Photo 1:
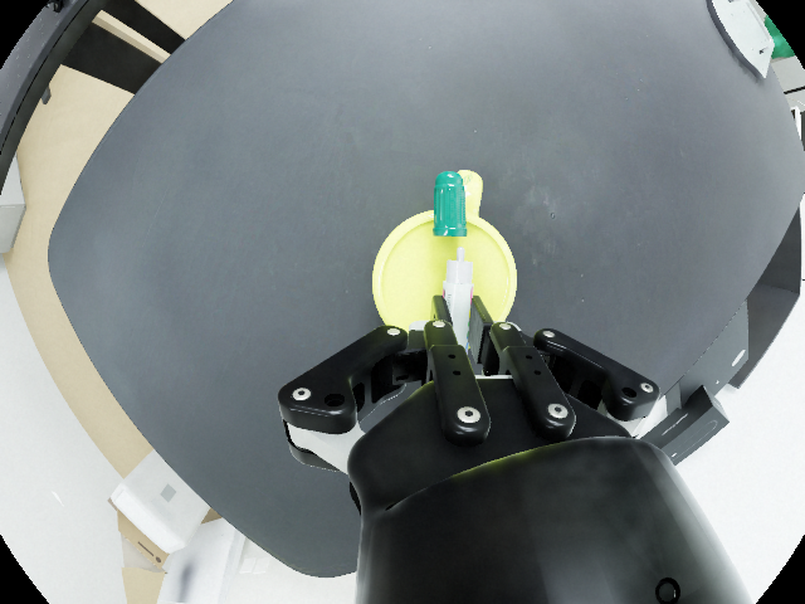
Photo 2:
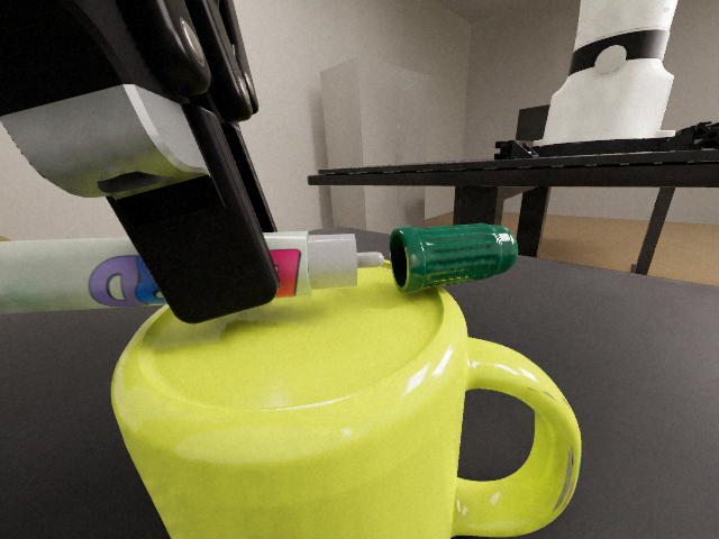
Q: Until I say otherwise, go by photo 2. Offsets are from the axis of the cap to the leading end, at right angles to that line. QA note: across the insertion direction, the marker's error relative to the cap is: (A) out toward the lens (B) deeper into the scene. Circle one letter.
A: A

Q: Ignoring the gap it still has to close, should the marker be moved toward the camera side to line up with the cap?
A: No

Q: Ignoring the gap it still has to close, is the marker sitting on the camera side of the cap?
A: Yes

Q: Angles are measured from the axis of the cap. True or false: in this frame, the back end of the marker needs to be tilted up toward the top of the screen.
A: False

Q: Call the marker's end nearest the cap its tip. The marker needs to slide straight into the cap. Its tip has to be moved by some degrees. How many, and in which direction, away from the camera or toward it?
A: 2 degrees, away from the camera.

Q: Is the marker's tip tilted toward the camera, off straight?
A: Yes.

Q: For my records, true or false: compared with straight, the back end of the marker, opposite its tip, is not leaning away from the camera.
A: False

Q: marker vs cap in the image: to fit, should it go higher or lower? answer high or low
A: low

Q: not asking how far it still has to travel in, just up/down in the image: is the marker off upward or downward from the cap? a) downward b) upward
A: b

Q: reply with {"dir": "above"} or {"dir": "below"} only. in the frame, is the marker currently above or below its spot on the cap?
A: {"dir": "above"}
